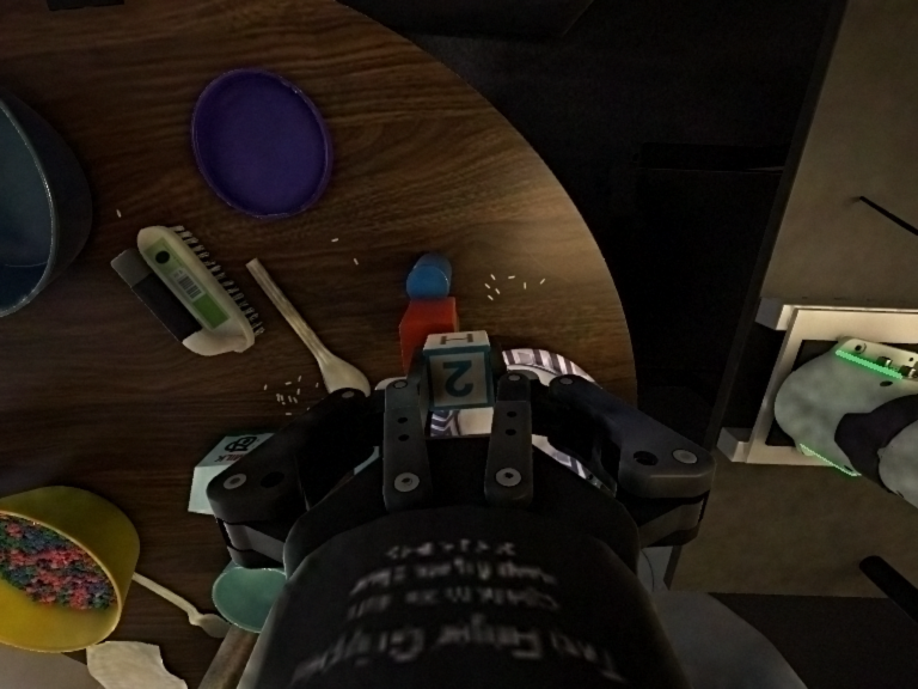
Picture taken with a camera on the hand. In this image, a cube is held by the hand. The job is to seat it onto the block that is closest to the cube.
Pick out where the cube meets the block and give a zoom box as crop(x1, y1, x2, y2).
crop(350, 210, 580, 440)
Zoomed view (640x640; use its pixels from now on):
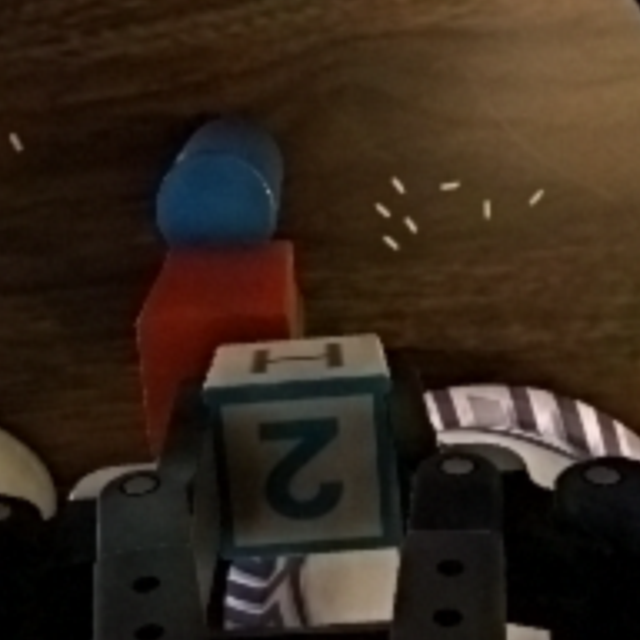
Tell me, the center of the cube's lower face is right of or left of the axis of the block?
right
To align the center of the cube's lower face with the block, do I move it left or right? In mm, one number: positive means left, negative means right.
17
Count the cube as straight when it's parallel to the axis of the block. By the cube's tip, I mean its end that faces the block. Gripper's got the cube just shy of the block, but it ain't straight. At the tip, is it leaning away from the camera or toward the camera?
Away
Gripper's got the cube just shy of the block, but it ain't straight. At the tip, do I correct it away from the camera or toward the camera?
Toward
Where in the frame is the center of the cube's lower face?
(304, 416)
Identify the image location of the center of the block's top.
(217, 388)
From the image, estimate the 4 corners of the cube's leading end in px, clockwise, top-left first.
(215, 344), (379, 331), (389, 485), (231, 497)
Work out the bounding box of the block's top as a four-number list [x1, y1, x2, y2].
[134, 312, 297, 460]
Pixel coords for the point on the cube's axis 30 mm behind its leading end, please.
(303, 469)
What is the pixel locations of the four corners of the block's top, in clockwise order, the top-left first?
(134, 320), (288, 312), (297, 453), (149, 460)
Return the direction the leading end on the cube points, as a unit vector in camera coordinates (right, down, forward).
[0.00, -0.26, 0.97]
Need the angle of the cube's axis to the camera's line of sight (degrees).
17.0 degrees
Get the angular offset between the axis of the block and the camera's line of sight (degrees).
21.7 degrees
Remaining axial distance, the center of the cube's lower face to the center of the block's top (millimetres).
9 mm
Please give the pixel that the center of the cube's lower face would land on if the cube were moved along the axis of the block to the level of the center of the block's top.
(304, 398)
